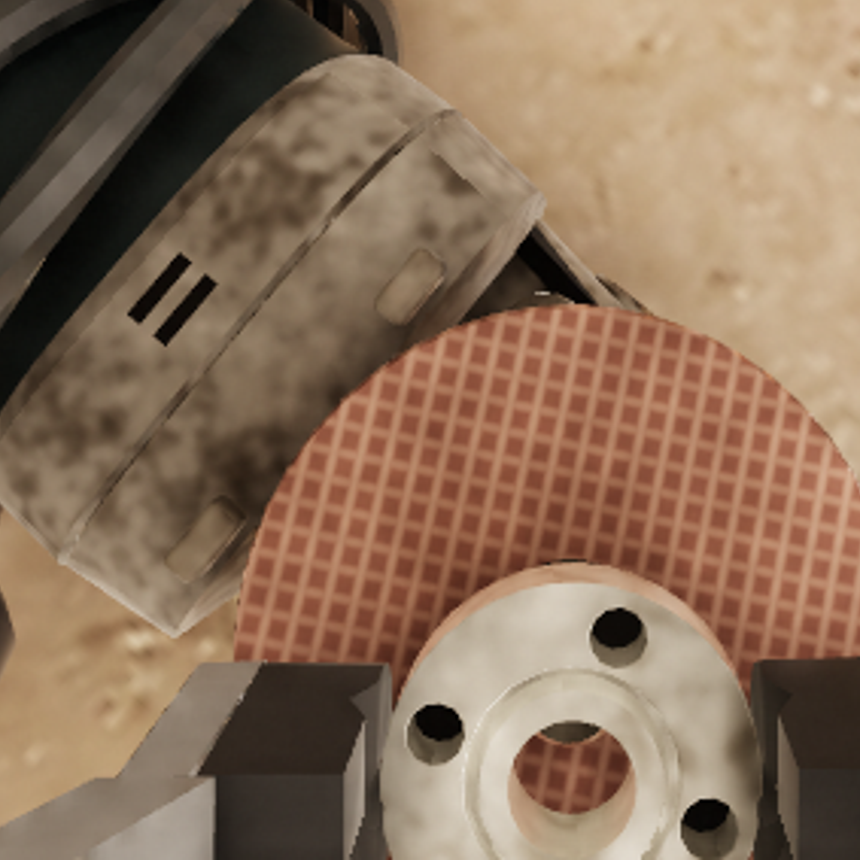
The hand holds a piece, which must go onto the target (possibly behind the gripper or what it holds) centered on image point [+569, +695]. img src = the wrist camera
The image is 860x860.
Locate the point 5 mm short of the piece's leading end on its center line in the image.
(572, 782)
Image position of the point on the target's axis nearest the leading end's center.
(569, 698)
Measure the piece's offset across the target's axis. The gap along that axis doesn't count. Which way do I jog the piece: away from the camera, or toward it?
toward
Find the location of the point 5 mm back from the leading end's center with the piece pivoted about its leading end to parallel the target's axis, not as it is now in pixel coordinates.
(572, 780)
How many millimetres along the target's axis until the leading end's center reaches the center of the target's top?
1 mm
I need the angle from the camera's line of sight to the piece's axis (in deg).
25°
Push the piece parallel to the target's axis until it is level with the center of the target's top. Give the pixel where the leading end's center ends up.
(572, 745)
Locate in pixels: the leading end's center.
(572, 749)
